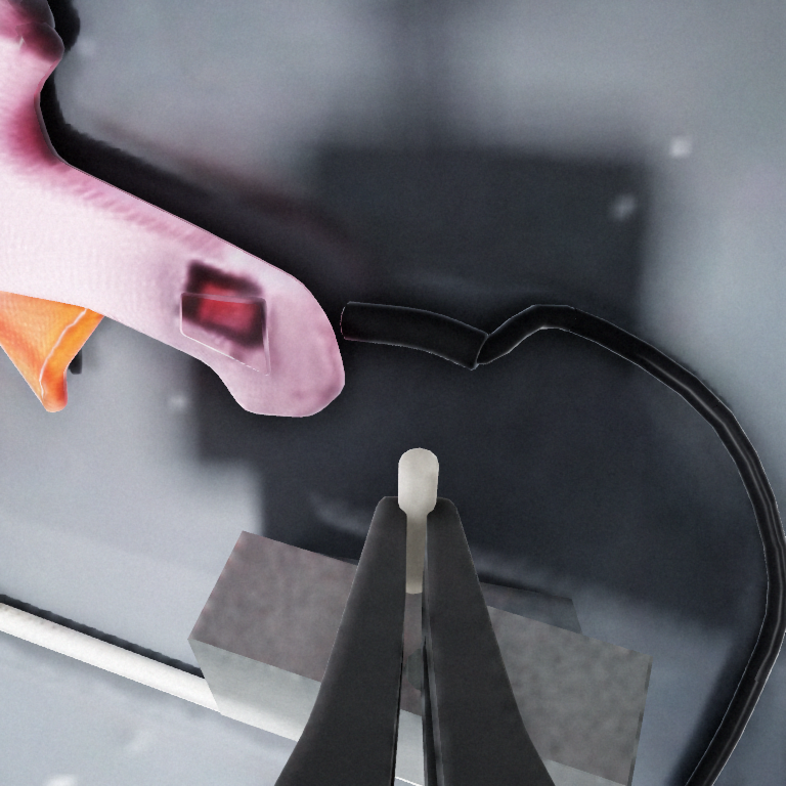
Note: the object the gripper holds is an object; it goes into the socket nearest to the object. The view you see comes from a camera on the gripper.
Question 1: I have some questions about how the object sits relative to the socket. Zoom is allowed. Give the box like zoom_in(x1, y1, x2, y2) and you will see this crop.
zoom_in(240, 396, 630, 786)
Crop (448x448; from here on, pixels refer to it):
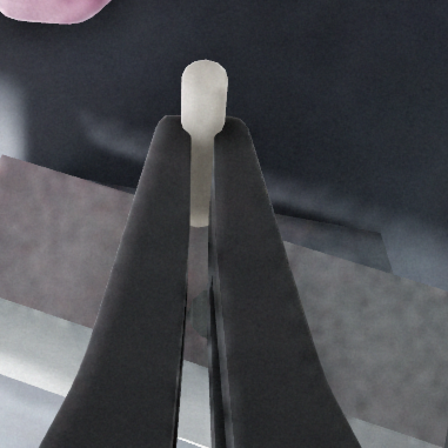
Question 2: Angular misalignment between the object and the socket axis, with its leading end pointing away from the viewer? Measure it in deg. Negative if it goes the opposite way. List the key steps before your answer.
Leading end at [198, 212]
20 mm back along its center line: [202, 119]
If it were straight, that would be at [200, 124]
The difference has a component of 4.4 px away from the viewer
At about 8.17 px/mm, that's 4.4 / 8.17 = 0.5 mm
Its tail end leans asin(0.5 / 20) = 1° that way, so its leading end points toward the viewer
Answer: -1
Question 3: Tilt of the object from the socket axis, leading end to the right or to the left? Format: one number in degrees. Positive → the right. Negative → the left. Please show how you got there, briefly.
Leading end at [198, 212]
20 mm back along its center line: [202, 119]
If it were straight, that would be at [200, 124]
The difference has a component of 2.4 px to the right
At about 9.53 px/mm, that's 2.4 / 9.53 = 0.3 mm
Its tail end leans asin(0.3 / 20) = 1° that way, so its leading end points to the left
Answer: -1
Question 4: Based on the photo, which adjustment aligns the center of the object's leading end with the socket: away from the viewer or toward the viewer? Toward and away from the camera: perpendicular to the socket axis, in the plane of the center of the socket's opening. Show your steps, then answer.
Leading end at [198, 212], socket at [215, 313]
Gap along the axis ≈ 22.5 mm
Pushed straight in, it lands at [196, 287]
Its miss has a component of 25.1 px away from the viewer
Scale that way ≈ 7.11 px/mm
Offset = 25.1 / 7.11 = 3.5 mm
Answer: Toward
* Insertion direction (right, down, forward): [0.01, 0.62, 0.78]
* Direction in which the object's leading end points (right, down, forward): [-0.01, 0.64, 0.77]
